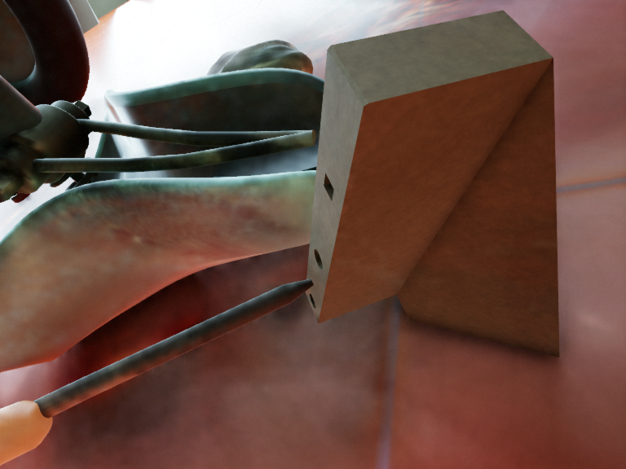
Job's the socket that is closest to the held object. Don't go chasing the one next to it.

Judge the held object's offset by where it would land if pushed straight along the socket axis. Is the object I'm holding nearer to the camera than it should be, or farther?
It's farther than it should be.
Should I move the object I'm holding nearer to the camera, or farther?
I should move it nearer.
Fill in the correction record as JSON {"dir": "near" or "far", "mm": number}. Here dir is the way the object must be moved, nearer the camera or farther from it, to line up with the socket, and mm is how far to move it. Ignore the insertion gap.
{"dir": "near", "mm": 2.7}
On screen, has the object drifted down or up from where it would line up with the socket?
Down
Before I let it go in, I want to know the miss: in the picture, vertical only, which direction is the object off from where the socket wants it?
Down
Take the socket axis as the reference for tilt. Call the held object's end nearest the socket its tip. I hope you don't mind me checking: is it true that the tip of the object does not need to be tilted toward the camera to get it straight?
Yes
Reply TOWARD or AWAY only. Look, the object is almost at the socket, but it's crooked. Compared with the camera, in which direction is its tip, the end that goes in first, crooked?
TOWARD
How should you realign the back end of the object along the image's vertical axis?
Tilt it up
